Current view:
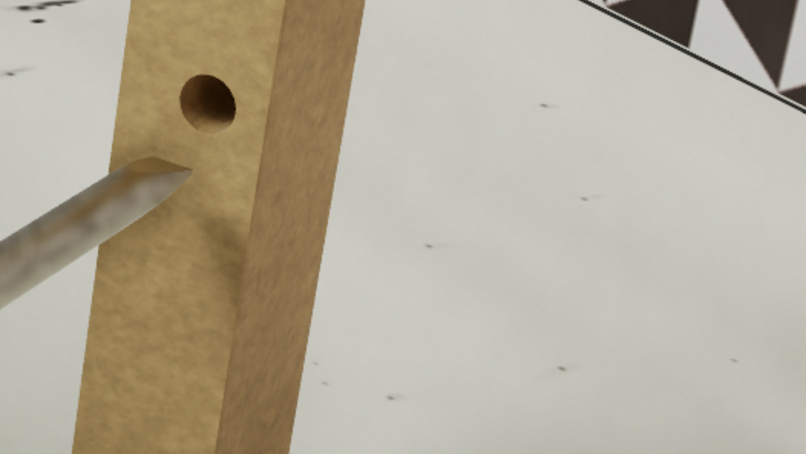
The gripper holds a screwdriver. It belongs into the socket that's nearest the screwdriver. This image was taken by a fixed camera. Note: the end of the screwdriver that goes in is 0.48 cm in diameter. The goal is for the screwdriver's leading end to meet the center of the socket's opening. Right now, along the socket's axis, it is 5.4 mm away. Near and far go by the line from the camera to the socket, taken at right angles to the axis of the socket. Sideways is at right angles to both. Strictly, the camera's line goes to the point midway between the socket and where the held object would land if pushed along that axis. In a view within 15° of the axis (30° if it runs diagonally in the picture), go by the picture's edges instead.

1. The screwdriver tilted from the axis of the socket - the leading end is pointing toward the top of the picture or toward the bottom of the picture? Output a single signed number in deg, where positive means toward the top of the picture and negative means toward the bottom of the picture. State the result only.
-0.4

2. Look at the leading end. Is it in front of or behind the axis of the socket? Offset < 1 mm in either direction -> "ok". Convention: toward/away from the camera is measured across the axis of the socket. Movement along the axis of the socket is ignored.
Behind

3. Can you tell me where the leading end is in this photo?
(172, 165)

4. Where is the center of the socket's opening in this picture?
(207, 104)

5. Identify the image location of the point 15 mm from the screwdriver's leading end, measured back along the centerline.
(94, 215)

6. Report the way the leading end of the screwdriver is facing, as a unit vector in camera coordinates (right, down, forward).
[0.38, -0.32, 0.87]

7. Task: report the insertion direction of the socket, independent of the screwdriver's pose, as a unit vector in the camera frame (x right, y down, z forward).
[0.38, -0.33, 0.87]

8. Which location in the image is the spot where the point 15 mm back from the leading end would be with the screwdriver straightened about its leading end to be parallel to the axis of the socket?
(94, 216)
